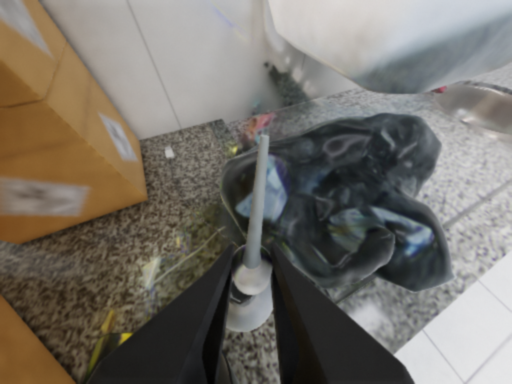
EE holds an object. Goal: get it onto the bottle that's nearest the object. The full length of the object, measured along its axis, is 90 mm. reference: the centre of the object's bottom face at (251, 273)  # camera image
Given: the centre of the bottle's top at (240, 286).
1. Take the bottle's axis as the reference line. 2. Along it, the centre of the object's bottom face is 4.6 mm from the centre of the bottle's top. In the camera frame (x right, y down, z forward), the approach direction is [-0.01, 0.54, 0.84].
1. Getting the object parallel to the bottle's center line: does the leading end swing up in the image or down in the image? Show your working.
Leading end at (251, 273)
50 mm back along its center line: (251, 235)
If it were straight, that would be at (250, 258)
The difference has a component of 23.0 px up in the image
At about 2.32 px/mm, that's 23.0 / 2.32 = 9.9 mm
Its rear end leans asin(9.9 / 50) = 11° that way, so its leading end points down in the image
Answer: up

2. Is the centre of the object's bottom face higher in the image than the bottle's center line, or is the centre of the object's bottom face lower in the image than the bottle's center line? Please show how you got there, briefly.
Leading end at (251, 273), bottle at (240, 286)
Gap along the axis ≈ 4.6 mm
Pushed straight on, it lands at (251, 274)
Its miss has a component of 12.1 px up in the image
Scale that way ≈ 1.65 px/mm
Offset = 12.1 / 1.65 = 7.3 mm
Answer: higher

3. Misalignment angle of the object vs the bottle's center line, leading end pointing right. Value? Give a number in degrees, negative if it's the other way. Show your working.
Leading end at (251, 273)
50 mm back along its center line: (251, 235)
If it were straight, that would be at (250, 258)
The difference has a component of 0.9 px right
At about 2.28 px/mm, that's 0.9 / 2.28 = 0.4 mm
Its rear end leans asin(0.4 / 50) = 0° that way
Answer: 0

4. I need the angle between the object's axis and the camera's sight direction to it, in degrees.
18

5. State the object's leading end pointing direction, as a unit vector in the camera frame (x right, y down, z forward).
[-0.02, 0.70, 0.72]
